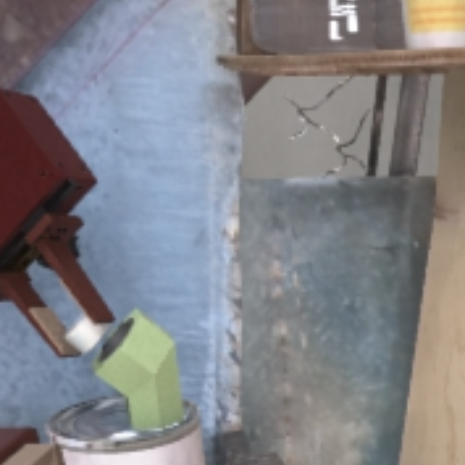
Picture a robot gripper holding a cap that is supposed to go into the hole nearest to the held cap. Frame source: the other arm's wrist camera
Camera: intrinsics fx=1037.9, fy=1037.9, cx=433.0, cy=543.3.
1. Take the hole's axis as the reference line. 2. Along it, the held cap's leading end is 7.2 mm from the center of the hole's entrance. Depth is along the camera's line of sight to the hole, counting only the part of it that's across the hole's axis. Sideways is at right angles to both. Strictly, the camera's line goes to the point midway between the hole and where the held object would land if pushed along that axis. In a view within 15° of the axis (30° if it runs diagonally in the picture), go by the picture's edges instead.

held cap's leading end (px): (97, 338)
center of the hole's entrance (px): (116, 340)
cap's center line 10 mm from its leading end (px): (85, 329)
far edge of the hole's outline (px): (112, 337)
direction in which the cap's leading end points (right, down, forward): [0.67, 0.59, 0.45]
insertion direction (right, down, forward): [0.67, 0.53, 0.53]
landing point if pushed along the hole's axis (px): (105, 344)
